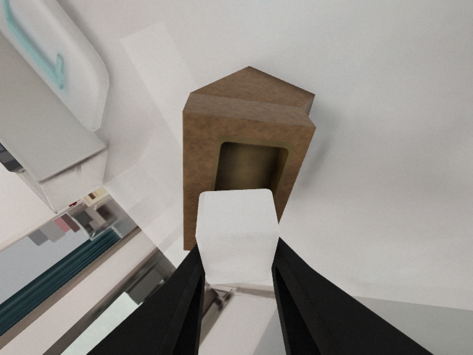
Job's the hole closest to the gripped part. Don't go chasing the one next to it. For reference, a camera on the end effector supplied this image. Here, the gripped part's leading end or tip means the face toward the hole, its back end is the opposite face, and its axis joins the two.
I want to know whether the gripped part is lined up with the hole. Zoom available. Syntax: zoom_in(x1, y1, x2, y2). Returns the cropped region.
zoom_in(140, 90, 370, 320)
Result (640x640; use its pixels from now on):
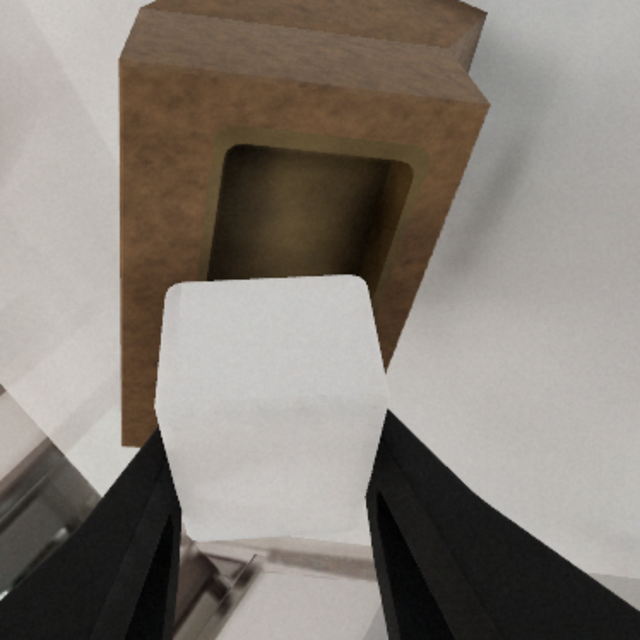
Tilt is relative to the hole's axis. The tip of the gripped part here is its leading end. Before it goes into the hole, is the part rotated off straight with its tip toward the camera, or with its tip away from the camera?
It's rotated with its tip toward the camera.
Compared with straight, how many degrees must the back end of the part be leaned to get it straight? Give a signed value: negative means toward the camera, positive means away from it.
-8°
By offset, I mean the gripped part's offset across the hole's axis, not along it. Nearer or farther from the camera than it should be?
farther
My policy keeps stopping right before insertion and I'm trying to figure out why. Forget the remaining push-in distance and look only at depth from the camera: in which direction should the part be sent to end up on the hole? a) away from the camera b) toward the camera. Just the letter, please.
b
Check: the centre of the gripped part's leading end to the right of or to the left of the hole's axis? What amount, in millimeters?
Left, 7 mm
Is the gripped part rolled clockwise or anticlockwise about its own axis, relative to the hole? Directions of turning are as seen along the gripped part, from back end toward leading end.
Anticlockwise
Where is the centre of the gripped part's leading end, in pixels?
(266, 366)
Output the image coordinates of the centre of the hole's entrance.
(293, 272)
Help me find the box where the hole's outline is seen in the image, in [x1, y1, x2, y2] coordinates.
[196, 141, 418, 368]
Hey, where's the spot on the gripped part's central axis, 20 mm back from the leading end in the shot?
(270, 468)
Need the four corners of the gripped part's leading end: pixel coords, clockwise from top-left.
(157, 278), (367, 269), (344, 427), (193, 435)
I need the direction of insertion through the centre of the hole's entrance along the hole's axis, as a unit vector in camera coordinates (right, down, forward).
[-0.04, -0.61, 0.79]
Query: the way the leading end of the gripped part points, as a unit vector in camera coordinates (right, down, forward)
[-0.04, -0.72, 0.69]
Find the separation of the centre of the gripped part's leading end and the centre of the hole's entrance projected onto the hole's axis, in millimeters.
18 mm
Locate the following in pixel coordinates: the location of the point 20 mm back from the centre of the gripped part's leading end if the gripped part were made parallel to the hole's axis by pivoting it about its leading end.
(270, 459)
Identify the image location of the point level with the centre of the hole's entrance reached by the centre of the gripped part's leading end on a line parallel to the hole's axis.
(263, 302)
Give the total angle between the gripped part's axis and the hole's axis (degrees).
9 degrees
